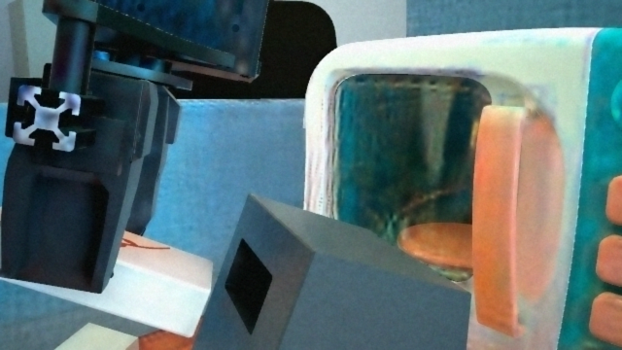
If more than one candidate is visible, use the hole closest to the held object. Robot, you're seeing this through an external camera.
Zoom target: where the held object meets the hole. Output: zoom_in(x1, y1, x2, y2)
zoom_in(30, 90, 290, 350)
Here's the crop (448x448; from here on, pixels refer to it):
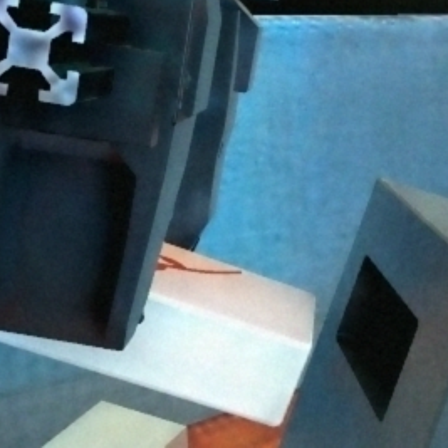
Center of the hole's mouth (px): [372, 330]
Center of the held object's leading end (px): [300, 355]
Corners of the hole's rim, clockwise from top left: [365, 253], [420, 321], [381, 425], [334, 337]
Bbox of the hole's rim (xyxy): [334, 253, 420, 425]
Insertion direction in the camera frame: [0.86, 0.29, 0.42]
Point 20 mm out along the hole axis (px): [254, 303]
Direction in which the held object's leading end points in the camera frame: [0.91, 0.36, 0.20]
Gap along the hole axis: 0.7 cm
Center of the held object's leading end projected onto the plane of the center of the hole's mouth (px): [336, 363]
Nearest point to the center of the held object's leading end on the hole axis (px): [334, 321]

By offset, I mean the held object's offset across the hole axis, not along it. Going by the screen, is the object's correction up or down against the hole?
The correction is up on the screen.

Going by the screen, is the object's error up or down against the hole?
The error is down on the screen.

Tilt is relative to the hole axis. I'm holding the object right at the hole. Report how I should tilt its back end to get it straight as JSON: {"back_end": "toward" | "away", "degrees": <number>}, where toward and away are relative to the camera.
{"back_end": "toward", "degrees": 12}

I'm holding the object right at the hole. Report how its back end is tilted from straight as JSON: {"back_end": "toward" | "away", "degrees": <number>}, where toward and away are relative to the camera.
{"back_end": "away", "degrees": 12}

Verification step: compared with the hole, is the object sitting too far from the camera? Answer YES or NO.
YES

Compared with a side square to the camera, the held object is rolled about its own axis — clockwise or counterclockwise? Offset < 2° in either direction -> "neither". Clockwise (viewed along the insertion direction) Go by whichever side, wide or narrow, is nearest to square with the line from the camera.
Clockwise

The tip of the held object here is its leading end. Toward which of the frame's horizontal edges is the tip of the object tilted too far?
Toward the bottom edge

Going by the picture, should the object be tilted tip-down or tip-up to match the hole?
tip-up
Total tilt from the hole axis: 13°
